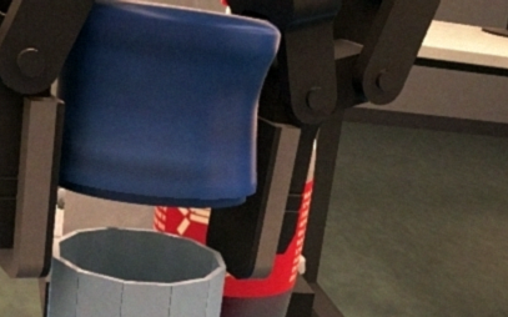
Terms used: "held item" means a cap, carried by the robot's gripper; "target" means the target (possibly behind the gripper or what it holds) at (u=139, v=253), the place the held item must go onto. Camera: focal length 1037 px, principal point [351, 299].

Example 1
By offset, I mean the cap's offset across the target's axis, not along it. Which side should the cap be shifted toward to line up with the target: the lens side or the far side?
the far side
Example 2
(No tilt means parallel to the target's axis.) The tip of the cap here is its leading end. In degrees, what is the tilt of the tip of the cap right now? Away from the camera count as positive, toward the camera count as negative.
-6°
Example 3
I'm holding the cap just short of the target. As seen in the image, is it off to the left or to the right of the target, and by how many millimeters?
To the right, 1.0 mm
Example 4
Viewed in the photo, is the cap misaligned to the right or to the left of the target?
Right
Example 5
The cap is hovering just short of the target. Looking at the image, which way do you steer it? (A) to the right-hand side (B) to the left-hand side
B
